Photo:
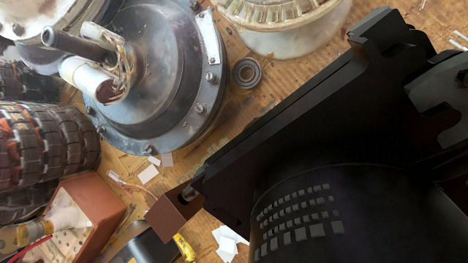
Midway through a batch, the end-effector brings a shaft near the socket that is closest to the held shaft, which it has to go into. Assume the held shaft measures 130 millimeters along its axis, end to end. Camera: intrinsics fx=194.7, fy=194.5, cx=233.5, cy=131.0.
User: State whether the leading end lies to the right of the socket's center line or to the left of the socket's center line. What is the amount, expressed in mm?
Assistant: 0 mm
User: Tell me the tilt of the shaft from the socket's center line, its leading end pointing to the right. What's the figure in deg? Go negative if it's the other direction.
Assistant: -4
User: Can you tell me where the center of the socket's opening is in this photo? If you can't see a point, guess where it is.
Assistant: [183, 199]
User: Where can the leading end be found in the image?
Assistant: [185, 196]
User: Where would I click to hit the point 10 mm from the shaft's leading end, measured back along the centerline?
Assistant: [192, 190]
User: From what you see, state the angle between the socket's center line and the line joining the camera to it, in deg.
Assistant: 52°
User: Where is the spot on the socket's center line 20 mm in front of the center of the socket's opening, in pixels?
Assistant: [195, 186]
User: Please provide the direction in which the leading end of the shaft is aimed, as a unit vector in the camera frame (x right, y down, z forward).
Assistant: [-0.69, 0.67, 0.26]
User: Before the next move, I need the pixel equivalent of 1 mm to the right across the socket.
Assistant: 1.0
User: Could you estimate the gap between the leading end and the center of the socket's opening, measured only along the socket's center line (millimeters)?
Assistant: 4 mm
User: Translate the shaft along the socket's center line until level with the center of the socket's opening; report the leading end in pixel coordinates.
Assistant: [183, 198]
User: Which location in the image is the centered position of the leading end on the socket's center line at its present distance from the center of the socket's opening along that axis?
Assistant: [185, 196]
